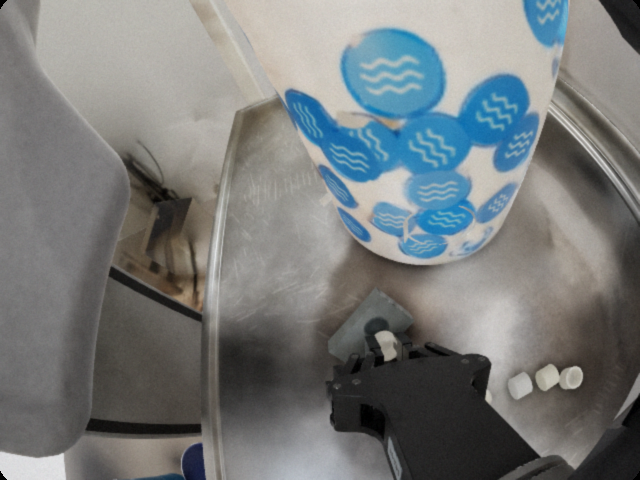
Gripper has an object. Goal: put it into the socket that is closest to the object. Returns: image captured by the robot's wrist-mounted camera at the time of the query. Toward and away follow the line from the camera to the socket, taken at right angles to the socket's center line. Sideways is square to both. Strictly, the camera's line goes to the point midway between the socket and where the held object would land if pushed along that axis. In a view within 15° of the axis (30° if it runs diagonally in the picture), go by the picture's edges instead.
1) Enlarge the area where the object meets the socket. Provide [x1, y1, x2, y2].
[330, 270, 430, 370]
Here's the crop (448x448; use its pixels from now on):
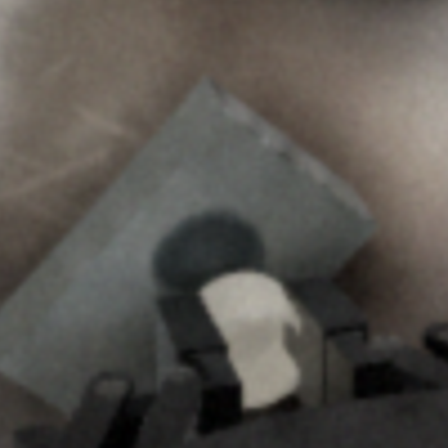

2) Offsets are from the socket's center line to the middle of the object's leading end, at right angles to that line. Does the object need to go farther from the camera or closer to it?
Closer to the camera, by 12 mm.

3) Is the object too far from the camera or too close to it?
Too far from the camera, by 12 mm.

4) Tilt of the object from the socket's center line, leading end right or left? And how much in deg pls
3 degrees left

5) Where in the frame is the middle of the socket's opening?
(209, 264)

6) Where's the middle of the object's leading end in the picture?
(236, 318)

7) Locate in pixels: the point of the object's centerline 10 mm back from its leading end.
(250, 347)

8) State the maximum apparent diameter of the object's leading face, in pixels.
111

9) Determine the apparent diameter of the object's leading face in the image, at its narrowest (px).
91

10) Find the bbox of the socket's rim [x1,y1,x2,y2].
[151, 211, 266, 314]

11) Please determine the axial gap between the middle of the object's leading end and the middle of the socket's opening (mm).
1

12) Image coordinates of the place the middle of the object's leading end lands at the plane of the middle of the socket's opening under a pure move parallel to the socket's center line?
(235, 316)

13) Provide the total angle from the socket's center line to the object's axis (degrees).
3
